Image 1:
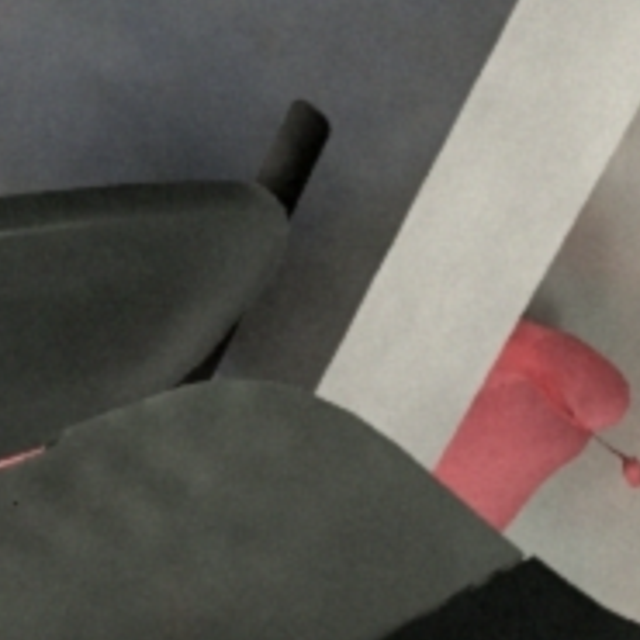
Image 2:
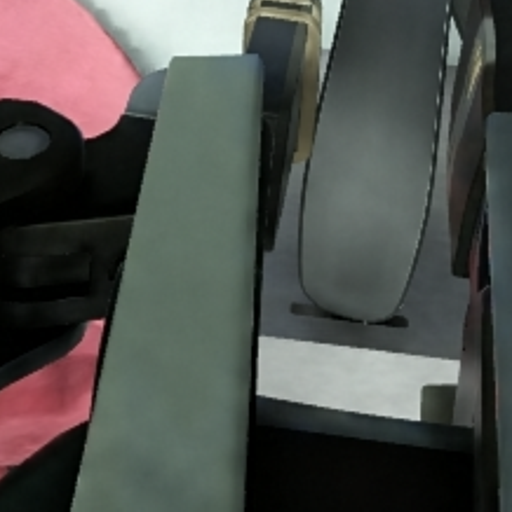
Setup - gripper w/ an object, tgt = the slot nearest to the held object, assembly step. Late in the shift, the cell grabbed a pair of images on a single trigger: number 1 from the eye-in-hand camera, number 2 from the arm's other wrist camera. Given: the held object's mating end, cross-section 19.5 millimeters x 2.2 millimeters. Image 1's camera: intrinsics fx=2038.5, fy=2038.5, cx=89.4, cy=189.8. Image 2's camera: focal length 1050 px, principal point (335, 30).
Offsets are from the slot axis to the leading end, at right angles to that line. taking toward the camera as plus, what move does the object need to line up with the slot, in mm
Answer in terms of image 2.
-1.6 mm
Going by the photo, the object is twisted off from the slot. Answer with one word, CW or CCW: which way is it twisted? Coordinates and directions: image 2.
CW
